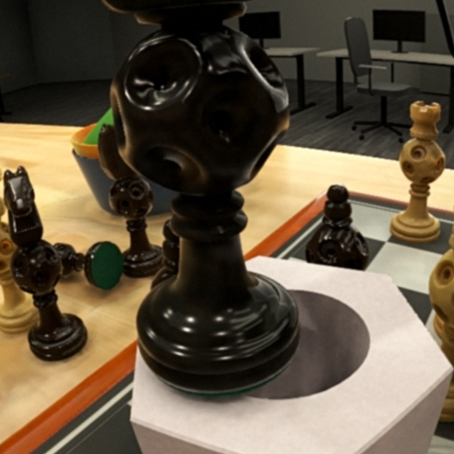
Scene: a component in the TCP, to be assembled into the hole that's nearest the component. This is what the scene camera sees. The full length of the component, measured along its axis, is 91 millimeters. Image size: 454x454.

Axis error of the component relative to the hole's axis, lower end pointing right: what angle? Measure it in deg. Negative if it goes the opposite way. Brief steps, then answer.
Lower end at (220, 339)
50 mm back along its center line: (197, 80)
If it were straight, that would be at (191, 80)
The difference has a component of 5.9 px right
At about 6.56 px/mm, that's 5.9 / 6.56 = 0.9 mm
Its back end leans asin(0.9 / 50) = 1° that way, so its lower end points left
=> -1
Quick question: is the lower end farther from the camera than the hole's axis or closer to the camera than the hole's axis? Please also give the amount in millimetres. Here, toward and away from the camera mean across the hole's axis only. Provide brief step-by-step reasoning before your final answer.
Lower end at (220, 339), hole at (283, 337)
Gap along the axis ≈ 2.5 mm
Pushed straight in, it lands at (221, 349)
Its miss has a component of 7.5 px closer to the camera
Scale that way ≈ 3.16 px/mm
Offset = 7.5 / 3.16 = 2.4 mm
=> Closer, 2.4 mm
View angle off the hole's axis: 50 degrees
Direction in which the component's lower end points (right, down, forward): [0.05, 0.89, 0.45]
